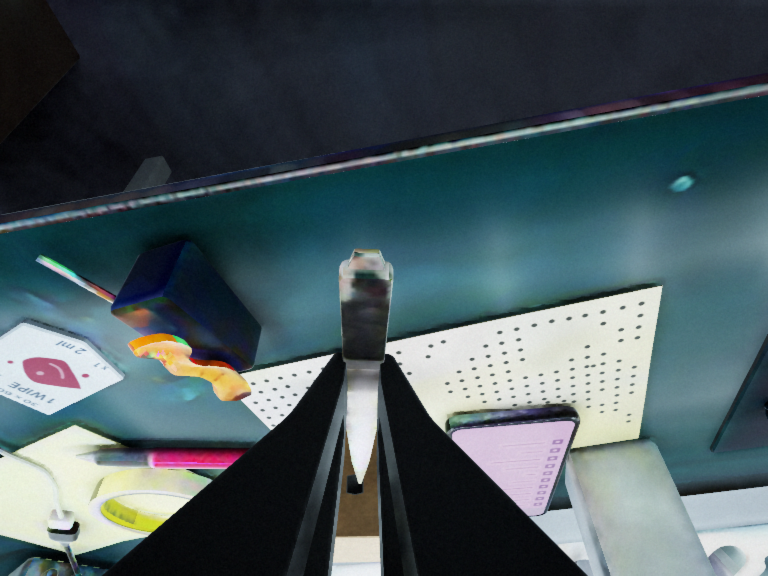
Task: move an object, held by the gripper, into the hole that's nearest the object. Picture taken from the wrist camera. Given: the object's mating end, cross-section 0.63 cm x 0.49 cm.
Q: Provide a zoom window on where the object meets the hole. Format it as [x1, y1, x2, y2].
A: [300, 410, 400, 510]
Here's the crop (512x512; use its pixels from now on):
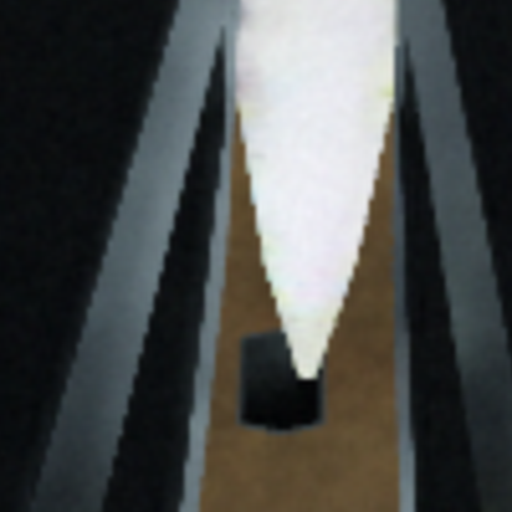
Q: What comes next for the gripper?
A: Swing the object's back end 9° away from the viewer, pivoting on its leading end. Move the object 2 mm to the left and 1 mm away from the viewer. Then guide it straight in.
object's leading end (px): (308,336)
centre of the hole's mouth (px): (282,380)
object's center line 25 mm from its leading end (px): (311,244)
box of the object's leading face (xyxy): [297, 295, 318, 377]
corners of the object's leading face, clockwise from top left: (300,295), (318,295), (316,377), (297,377)
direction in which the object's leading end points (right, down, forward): [-0.05, 0.59, 0.81]
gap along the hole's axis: 12 mm
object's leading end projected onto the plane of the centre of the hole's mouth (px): (305,398)
